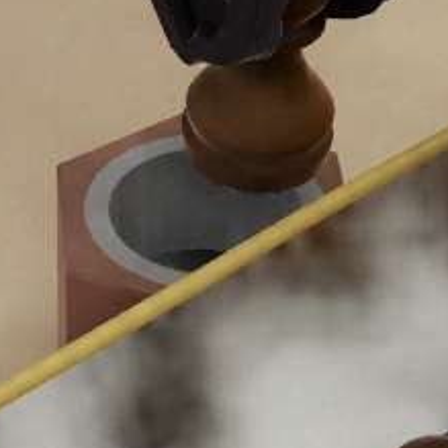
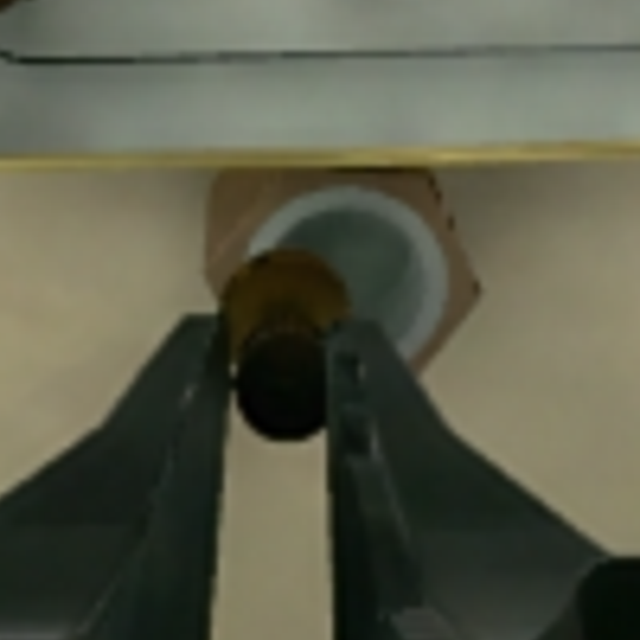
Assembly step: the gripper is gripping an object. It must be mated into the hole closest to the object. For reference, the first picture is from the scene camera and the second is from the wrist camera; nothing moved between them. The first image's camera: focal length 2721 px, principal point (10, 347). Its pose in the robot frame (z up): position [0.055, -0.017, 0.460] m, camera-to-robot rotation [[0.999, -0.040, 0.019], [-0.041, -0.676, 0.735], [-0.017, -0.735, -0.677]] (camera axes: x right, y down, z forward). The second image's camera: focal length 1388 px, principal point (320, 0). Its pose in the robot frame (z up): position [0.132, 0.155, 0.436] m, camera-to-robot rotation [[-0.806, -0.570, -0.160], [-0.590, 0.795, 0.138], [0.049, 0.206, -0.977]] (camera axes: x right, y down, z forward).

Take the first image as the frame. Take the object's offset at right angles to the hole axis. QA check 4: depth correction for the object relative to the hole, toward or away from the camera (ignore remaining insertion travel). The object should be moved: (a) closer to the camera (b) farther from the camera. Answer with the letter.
a

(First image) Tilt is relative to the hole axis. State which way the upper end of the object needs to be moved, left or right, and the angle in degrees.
Left, 3 degrees

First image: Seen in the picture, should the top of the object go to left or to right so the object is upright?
left

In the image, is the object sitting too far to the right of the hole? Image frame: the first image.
Yes

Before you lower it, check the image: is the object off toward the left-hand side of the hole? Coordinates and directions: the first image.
No

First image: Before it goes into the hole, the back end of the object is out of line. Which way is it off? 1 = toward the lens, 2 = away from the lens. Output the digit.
1

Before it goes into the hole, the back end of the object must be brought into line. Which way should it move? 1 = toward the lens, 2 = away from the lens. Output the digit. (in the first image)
2
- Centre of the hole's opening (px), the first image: (205, 209)
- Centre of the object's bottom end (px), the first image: (254, 150)
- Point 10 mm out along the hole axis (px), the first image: (208, 135)
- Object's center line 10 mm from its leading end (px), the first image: (263, 78)
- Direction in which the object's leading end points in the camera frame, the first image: [-0.03, 0.71, 0.71]
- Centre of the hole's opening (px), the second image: (343, 286)
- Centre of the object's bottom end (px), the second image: (285, 305)
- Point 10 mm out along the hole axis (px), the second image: (349, 321)
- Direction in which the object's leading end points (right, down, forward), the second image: [-0.04, -0.14, 0.99]
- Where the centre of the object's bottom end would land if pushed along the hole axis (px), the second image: (284, 292)
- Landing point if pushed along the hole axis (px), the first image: (252, 178)

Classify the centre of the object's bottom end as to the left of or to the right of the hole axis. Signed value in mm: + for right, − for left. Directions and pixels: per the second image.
-7

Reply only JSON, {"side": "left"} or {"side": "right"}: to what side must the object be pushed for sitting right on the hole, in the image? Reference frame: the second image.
{"side": "right"}

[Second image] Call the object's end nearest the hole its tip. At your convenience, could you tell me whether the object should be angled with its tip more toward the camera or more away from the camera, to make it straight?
Toward

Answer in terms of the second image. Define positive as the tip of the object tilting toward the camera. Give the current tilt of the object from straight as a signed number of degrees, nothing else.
-4
